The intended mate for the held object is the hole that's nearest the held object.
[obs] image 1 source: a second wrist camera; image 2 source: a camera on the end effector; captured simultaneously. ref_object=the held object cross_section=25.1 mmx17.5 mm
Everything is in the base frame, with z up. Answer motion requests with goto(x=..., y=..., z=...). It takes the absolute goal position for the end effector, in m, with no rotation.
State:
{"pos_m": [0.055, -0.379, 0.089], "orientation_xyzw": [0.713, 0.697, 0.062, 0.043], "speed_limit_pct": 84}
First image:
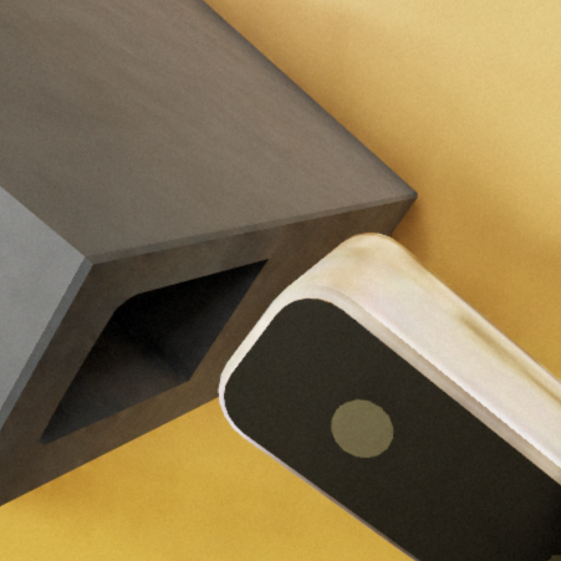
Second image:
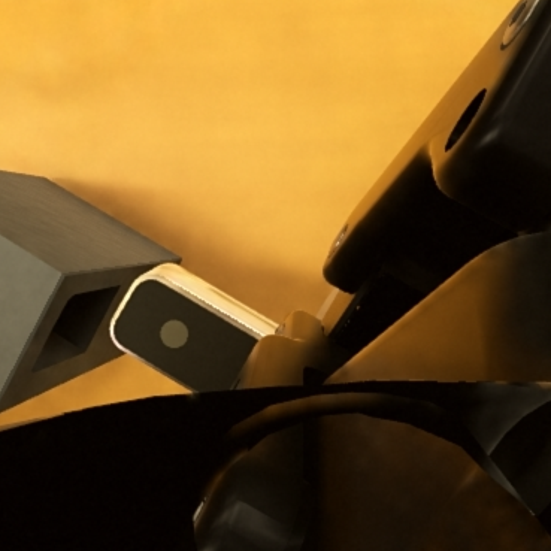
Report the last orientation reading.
[0.713, 0.697, 0.062, 0.043]
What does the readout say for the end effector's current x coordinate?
0.055 m
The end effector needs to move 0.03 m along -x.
goto(x=0.025, y=-0.379, z=0.089)
